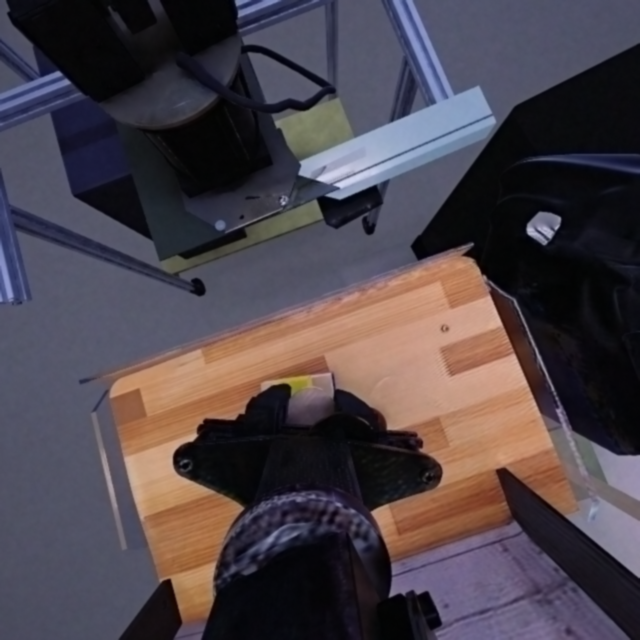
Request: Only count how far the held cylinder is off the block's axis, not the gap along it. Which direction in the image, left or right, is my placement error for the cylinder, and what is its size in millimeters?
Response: Right, 16.2 mm
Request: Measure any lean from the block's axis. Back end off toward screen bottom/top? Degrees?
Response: Toward screen top, 6.3°
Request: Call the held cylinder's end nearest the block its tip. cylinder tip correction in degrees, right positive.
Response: 6.0
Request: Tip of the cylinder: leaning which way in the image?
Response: Left
